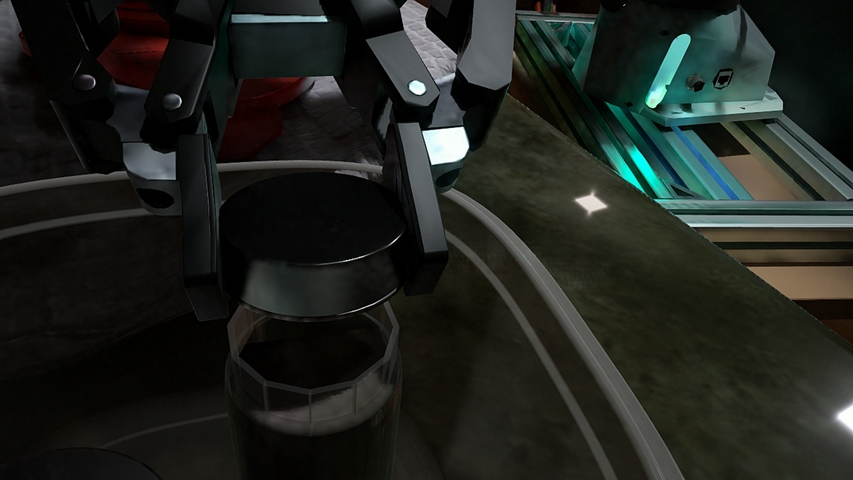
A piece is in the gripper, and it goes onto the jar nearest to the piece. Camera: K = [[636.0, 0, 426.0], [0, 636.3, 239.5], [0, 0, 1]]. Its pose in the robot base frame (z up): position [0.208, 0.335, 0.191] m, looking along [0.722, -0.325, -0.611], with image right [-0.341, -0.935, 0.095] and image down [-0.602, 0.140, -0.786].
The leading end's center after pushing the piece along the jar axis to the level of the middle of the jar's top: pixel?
(317, 277)

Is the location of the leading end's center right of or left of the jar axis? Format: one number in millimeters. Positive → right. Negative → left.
0.7

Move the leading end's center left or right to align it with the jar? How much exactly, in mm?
left, 0.7 mm

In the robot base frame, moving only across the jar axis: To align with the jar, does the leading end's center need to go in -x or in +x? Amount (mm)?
-x, 15.8 mm

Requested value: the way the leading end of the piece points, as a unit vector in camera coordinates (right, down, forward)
[-0.06, 0.85, 0.52]

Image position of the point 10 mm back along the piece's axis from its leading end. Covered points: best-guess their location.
(315, 227)

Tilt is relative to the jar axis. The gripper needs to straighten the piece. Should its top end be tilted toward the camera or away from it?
toward

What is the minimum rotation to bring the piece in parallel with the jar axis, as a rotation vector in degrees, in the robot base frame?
[0, -7, 0]

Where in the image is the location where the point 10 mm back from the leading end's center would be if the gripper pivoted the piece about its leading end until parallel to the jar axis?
(316, 230)

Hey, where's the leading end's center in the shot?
(316, 263)

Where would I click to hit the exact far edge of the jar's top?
(314, 270)

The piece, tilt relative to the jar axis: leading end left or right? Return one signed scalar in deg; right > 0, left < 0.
1

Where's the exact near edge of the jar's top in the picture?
(315, 394)

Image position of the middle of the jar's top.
(314, 326)

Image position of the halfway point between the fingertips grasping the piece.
(325, 299)

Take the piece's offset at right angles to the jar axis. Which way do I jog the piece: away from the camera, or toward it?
toward

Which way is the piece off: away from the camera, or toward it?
away

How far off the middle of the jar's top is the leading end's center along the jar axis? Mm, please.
4.4 mm

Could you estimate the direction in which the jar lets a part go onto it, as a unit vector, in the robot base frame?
[0.00, 0.00, -1.00]

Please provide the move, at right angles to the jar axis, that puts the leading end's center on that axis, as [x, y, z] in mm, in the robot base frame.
[-15.8, 4.0, 0.0]
